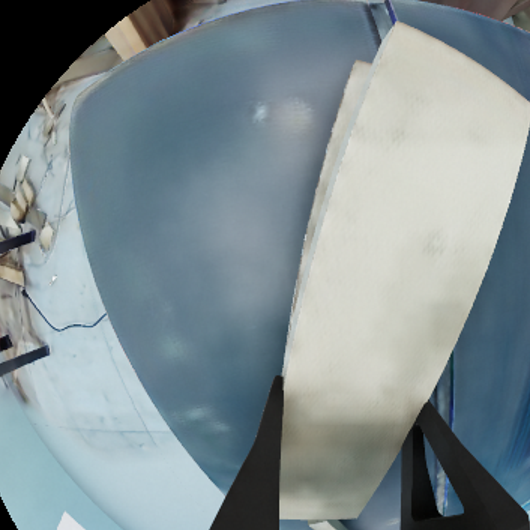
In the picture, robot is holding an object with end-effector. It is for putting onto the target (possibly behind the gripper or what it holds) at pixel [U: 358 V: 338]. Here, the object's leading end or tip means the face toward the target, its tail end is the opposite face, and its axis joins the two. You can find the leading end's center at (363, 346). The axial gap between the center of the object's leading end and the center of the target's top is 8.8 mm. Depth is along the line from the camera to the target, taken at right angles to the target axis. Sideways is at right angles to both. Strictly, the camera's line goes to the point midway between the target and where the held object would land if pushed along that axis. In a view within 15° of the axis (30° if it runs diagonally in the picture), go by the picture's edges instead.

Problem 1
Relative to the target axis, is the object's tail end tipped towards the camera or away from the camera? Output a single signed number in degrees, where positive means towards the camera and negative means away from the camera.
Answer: -3

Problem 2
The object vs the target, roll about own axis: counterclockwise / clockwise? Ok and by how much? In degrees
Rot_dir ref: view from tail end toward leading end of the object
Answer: 3° clockwise

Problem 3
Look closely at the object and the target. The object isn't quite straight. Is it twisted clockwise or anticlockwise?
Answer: clockwise

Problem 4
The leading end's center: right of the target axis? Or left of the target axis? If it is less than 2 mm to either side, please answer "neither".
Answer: neither

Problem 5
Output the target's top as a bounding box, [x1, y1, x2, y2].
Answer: [272, 57, 483, 494]

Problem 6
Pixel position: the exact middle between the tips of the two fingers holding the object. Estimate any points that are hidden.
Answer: (350, 390)

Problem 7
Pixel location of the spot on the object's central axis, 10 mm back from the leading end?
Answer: (370, 358)

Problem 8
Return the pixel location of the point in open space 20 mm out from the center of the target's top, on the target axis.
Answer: (369, 360)

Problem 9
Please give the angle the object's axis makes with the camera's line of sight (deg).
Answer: 33

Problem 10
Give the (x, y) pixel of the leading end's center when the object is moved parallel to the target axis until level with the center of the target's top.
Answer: (359, 337)

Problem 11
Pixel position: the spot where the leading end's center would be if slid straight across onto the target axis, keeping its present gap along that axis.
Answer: (363, 347)
